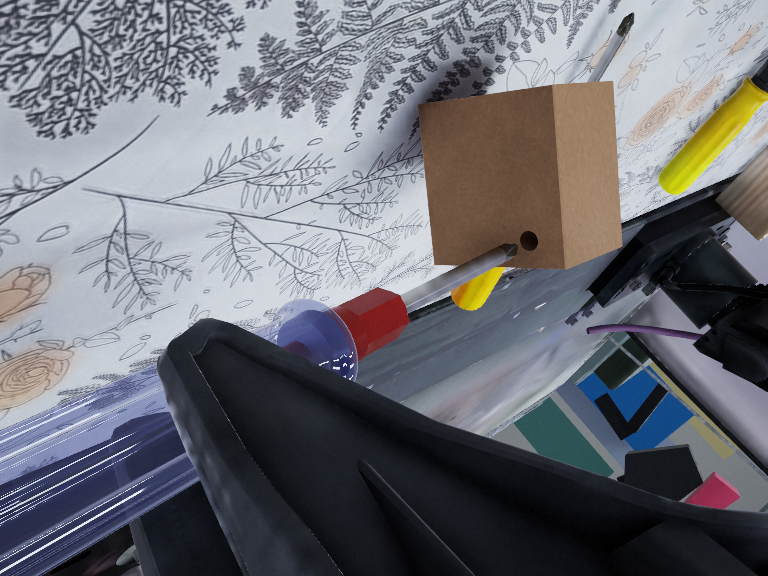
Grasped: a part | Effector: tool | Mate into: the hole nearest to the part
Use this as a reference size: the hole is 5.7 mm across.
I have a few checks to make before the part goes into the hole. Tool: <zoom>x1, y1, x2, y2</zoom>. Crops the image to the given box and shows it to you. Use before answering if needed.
<zoom>460, 200, 560, 300</zoom>
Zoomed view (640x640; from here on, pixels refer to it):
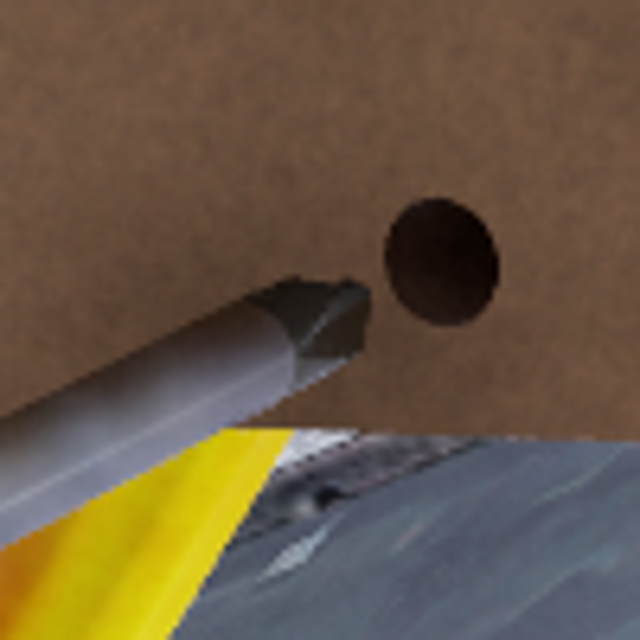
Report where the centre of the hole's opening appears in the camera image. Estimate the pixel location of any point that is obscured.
[441, 262]
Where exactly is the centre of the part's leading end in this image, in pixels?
[361, 296]
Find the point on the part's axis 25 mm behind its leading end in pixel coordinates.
[54, 454]
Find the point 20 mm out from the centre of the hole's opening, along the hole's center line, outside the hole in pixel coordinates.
[178, 350]
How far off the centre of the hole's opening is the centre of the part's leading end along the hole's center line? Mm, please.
3.8 mm
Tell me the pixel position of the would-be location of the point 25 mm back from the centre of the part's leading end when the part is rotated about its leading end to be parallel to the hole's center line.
[17, 412]
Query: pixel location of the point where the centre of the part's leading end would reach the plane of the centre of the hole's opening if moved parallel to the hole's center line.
[409, 280]
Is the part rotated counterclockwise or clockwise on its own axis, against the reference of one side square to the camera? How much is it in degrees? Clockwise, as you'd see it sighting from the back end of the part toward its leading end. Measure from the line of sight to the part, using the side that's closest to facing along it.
Clockwise, 24°
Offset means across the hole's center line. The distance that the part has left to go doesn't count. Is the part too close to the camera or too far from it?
Too far
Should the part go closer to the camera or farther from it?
Closer
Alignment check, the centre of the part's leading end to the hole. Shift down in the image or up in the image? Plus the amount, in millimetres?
Up, 0.3 mm
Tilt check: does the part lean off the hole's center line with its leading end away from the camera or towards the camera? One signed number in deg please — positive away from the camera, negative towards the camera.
2
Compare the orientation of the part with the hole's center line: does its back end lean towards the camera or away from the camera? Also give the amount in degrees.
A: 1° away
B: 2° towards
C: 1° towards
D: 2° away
B
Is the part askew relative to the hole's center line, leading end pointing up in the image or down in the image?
Up
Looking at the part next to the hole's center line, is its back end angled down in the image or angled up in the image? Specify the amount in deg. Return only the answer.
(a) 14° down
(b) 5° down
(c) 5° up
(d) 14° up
b
